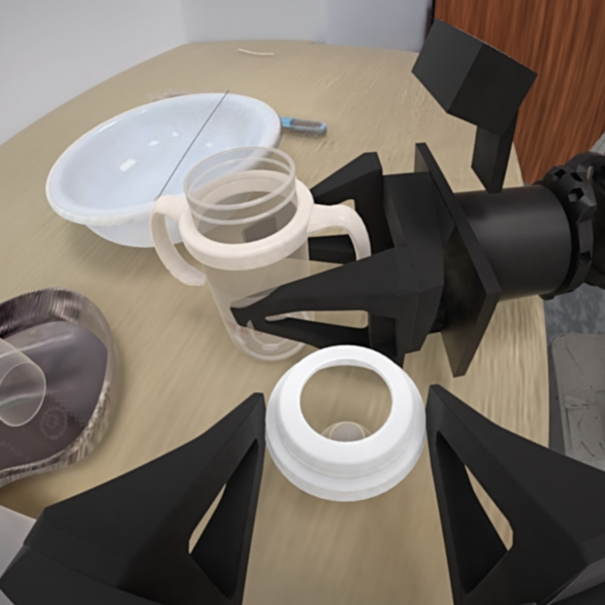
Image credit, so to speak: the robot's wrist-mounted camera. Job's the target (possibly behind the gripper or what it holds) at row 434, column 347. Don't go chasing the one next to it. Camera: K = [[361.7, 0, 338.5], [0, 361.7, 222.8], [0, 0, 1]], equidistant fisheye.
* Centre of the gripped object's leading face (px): (345, 425)
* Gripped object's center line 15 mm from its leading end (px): (346, 409)
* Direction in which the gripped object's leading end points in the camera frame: [0.00, 0.77, 0.64]
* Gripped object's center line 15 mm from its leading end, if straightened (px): (346, 410)
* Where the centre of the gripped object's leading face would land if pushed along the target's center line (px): (345, 430)

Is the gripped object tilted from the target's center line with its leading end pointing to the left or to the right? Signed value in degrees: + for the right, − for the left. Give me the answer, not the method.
0

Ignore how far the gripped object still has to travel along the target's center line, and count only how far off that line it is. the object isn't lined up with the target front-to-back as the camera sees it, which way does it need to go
forward, toward the camera

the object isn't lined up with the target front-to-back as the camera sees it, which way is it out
back, away from the camera

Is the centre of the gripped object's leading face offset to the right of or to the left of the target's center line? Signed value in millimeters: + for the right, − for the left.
-1

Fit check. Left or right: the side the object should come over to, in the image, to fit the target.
Right
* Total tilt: 1 degree
